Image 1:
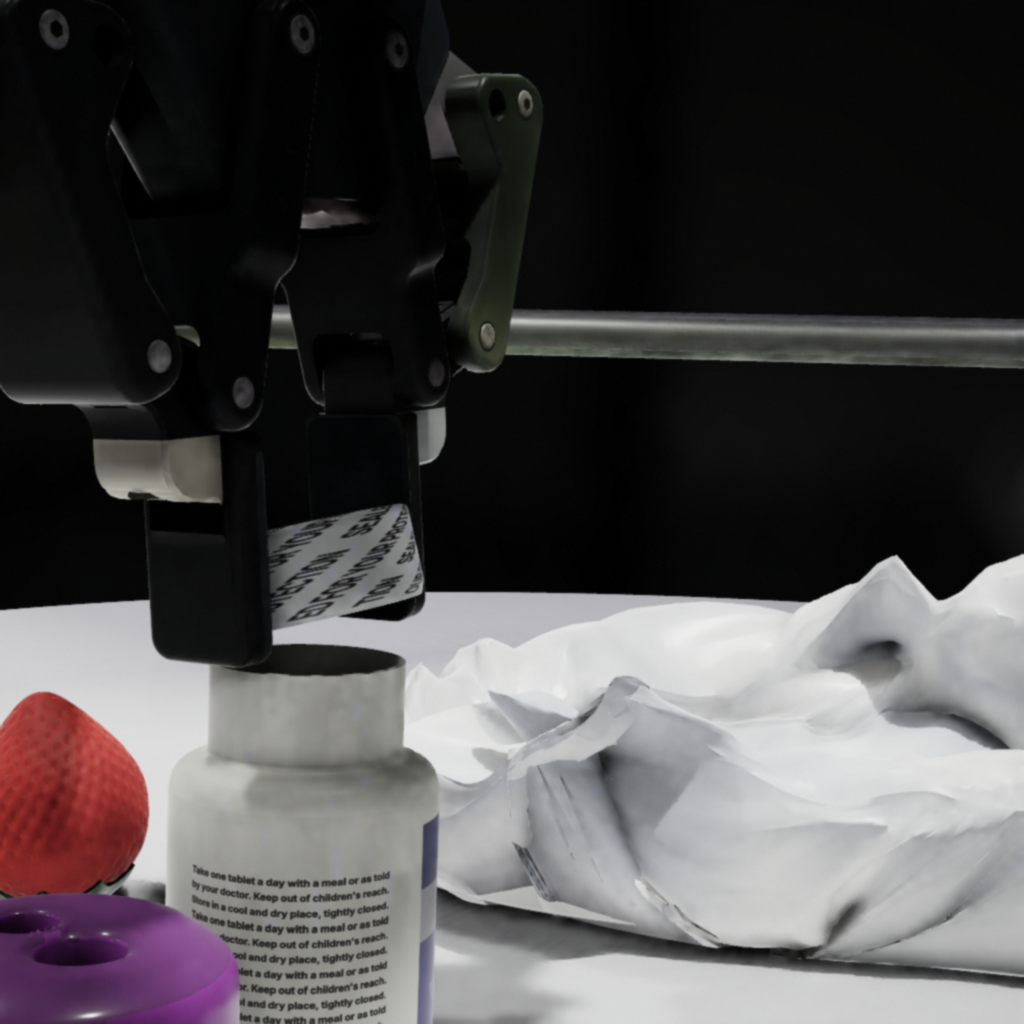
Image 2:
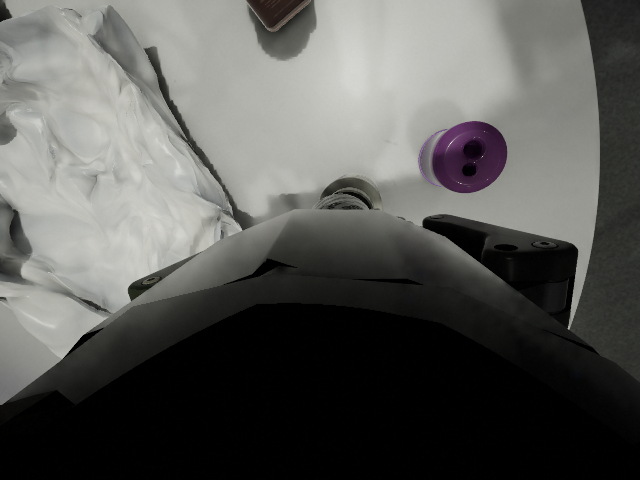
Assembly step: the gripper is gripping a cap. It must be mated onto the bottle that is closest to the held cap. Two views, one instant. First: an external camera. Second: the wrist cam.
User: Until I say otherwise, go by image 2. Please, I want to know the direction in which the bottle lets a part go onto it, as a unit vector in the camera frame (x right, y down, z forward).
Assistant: [0.16, -0.27, 0.95]
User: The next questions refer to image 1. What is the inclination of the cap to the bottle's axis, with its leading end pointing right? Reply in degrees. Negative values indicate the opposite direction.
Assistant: +14
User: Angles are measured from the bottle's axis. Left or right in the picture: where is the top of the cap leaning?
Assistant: Left
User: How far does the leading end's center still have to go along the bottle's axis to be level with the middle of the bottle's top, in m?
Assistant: 0.0066 m
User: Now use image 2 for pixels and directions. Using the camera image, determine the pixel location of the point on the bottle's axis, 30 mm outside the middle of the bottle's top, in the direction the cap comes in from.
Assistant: (344, 226)
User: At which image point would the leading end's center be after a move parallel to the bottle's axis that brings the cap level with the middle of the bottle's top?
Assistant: (340, 220)
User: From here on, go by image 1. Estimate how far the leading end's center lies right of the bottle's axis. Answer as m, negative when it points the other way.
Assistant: +0.0010
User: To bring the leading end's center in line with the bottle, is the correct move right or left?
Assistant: Left
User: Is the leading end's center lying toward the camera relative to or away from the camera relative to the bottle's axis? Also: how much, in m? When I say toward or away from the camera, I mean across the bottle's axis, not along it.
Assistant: Away, 0.0052 m
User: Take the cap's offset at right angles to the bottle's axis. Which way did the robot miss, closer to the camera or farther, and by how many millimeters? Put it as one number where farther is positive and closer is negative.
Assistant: +5.2 mm
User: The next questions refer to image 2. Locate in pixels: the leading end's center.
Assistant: (339, 222)
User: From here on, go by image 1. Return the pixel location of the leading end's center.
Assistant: (315, 617)
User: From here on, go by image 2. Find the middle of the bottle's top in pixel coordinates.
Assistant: (347, 216)
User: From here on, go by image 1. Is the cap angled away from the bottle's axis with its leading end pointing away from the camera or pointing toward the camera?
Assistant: Toward
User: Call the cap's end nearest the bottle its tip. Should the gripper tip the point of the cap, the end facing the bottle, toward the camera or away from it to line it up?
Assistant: Away from it
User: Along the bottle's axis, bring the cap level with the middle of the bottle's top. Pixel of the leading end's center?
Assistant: (314, 654)
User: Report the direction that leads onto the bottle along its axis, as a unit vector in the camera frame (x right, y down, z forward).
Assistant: [-0.03, 1.00, 0.07]
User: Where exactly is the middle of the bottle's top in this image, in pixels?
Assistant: (308, 659)
